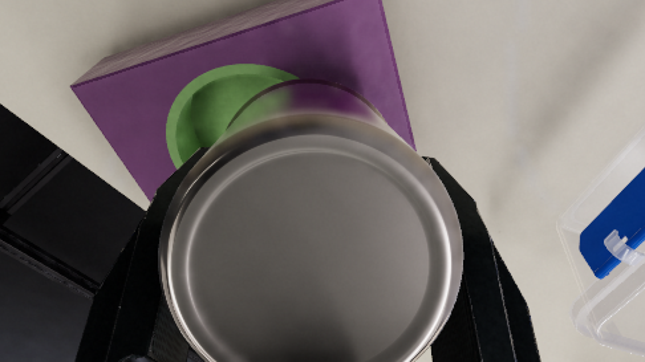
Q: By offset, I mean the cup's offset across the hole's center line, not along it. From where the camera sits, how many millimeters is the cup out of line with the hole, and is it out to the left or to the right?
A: 20.0 mm, to the right

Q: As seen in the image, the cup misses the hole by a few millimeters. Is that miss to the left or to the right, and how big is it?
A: To the right, 20.0 mm

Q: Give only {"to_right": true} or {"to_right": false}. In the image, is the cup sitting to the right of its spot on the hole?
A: {"to_right": true}

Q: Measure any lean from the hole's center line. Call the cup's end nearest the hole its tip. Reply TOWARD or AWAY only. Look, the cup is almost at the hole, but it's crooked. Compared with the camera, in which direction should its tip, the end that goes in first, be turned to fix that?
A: TOWARD

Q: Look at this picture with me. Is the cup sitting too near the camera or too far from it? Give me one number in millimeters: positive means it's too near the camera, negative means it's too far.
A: +11.0 mm
